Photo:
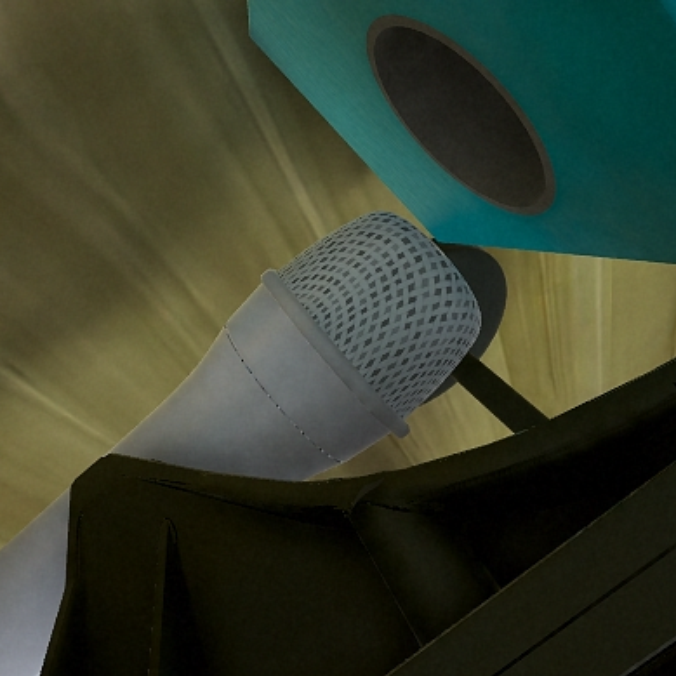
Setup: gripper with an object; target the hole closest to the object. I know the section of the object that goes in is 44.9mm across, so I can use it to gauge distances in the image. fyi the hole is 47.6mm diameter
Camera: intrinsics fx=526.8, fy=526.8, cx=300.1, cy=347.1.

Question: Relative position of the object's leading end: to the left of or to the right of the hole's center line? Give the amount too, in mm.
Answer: Right, 19 mm
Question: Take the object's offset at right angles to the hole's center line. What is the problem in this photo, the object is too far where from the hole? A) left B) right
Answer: B
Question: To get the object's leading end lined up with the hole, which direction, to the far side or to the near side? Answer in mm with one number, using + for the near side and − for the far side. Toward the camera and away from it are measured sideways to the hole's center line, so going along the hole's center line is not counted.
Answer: 9
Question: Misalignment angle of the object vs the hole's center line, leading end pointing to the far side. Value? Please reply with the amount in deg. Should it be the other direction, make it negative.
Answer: 1.2
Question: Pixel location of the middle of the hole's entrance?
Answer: (454, 125)
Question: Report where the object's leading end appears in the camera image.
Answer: (438, 260)
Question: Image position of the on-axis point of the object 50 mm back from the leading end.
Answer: (277, 398)
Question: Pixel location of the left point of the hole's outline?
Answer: (374, 45)
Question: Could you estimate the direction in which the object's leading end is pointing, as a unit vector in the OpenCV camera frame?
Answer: [0.75, -0.65, -0.09]
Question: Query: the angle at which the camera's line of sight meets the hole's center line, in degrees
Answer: 69.7°
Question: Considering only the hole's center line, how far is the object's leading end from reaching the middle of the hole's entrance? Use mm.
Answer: 20 mm
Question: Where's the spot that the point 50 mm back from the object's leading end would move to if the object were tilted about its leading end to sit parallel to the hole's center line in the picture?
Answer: (288, 409)
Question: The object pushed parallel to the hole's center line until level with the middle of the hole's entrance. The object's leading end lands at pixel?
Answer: (503, 196)
